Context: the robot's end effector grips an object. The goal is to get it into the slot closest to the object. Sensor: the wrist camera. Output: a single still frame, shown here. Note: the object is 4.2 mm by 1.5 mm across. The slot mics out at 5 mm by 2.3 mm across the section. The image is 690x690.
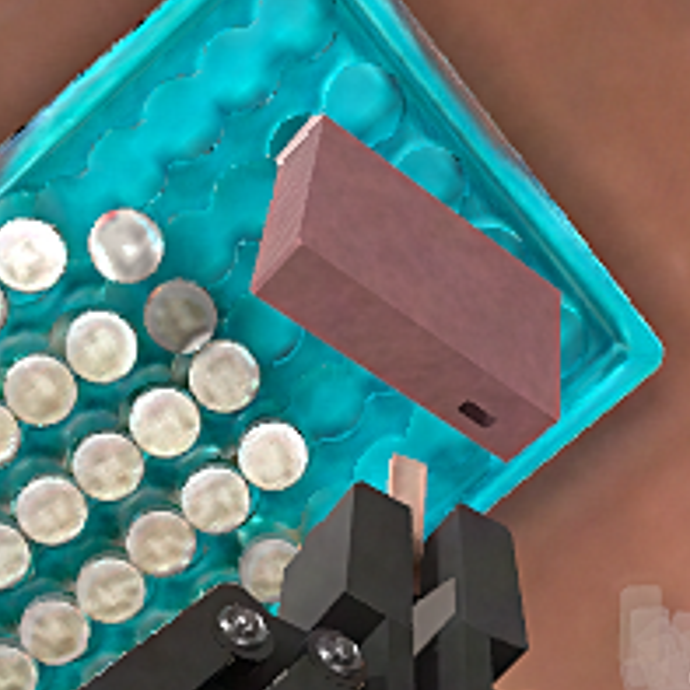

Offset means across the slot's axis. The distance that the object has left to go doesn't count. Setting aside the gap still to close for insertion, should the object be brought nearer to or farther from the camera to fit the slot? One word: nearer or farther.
farther
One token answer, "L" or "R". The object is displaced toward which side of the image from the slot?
L
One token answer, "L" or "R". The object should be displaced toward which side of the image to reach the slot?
R
